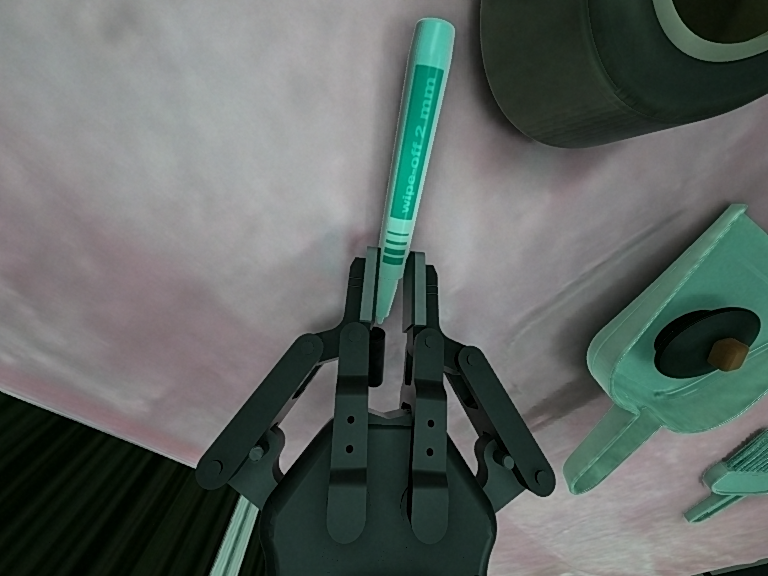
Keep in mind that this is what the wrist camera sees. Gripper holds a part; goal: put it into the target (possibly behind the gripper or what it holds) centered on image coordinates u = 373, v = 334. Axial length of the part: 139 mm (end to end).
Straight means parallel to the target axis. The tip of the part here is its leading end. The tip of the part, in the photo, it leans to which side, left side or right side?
left

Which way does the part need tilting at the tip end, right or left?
Right

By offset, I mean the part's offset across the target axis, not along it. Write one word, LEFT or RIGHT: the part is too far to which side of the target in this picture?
RIGHT

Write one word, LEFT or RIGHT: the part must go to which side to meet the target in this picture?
LEFT

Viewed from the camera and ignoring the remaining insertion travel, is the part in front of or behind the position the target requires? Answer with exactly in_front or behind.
behind

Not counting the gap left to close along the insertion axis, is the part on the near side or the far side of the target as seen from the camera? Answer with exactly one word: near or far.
far

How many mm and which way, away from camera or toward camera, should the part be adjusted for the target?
2.5 mm toward the camera.

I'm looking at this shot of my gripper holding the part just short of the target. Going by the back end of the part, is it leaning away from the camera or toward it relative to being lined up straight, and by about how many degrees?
Toward the camera, 3°

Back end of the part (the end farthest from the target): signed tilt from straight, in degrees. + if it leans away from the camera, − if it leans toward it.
-3°

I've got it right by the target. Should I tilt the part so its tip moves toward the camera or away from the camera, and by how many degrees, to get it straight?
Tip toward the camera, 3°
